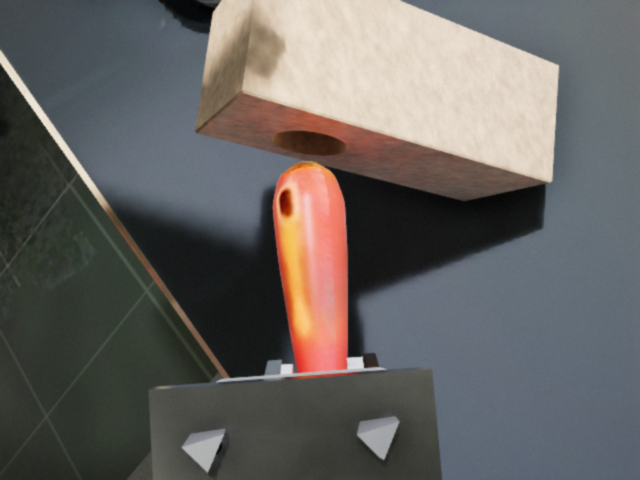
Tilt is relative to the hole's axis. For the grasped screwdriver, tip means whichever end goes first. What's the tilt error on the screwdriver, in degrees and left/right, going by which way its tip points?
11° left

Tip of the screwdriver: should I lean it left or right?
Right.

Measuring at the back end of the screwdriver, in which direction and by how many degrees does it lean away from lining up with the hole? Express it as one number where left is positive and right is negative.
-11°

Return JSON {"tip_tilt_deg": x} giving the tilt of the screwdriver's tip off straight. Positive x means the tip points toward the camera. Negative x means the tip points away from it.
{"tip_tilt_deg": -8}
